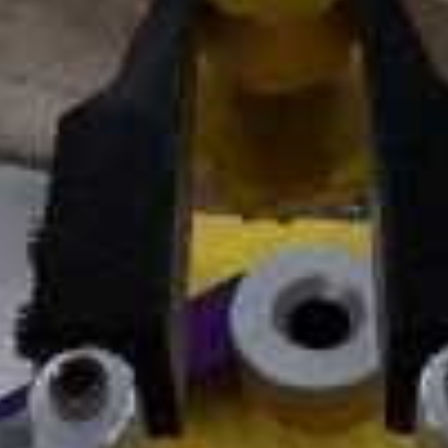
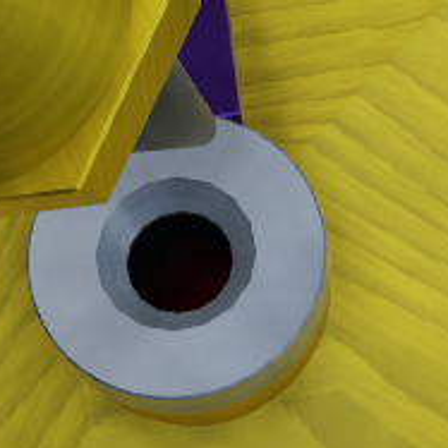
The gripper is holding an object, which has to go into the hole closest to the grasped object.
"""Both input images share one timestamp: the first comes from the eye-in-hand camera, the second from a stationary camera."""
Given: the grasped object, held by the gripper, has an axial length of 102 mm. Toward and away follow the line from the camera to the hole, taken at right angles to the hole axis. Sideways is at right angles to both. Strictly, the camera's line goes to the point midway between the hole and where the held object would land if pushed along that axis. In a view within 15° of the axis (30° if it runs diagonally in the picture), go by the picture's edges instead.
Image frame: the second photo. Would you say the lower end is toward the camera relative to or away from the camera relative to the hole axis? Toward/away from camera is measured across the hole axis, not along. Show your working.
The second photo: lower end at [199, 128], hole at [175, 253]
The first photo: lower end at [283, 216], hole at [318, 312]
Let g be the gap along the axis, d the offset away from the second photo's camera, and s the offset to the right in the second photo
s ≈ 6.8 mm
In the second photo it looks 9.6 mm out along the axis: 0.35 g + 0.93 d - 0.04 s = 9.6
In the first photo it looks 15.0 mm out along the axis: 0.66 g - 0.08 d + 0.74 s = 15.0
Solving: g = 15.7 mm, d = 4.7 mm
Answer: away
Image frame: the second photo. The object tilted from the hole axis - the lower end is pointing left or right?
right
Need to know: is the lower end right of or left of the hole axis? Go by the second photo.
right
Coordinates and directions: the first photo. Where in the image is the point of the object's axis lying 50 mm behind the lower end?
[278, 56]
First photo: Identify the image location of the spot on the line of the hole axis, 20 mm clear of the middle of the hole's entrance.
[315, 223]
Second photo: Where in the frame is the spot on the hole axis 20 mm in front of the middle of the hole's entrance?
[142, 182]
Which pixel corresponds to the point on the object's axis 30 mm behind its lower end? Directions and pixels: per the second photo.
[31, 43]
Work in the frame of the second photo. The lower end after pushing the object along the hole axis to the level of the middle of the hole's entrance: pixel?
[221, 186]
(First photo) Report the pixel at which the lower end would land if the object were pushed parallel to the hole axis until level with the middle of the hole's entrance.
[286, 283]
